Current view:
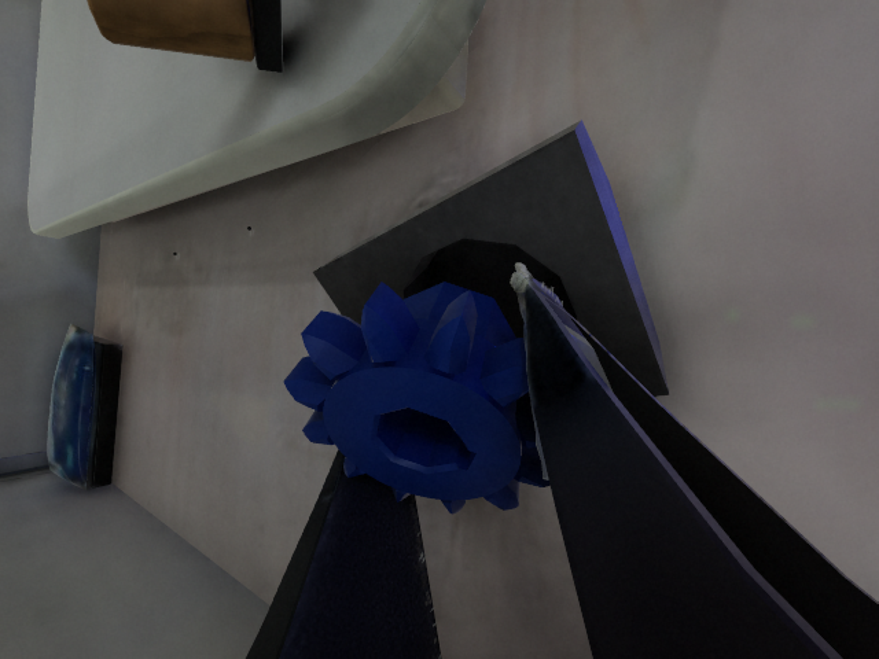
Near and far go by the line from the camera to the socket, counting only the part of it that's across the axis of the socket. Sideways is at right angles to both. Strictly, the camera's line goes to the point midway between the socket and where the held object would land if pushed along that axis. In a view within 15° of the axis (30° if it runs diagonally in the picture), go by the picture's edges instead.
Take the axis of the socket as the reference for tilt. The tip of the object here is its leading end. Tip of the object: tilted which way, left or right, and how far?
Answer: 8° to the left
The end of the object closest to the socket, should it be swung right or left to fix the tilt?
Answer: It should be swung right.
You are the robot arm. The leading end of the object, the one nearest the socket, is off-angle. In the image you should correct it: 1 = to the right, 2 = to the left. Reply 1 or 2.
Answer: 1
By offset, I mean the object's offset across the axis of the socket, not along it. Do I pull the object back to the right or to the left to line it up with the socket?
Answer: right
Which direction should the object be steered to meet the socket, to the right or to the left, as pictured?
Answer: It should be steered to the right.
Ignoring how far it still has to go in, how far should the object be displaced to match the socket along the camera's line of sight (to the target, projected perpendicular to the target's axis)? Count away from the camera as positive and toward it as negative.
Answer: +2 mm
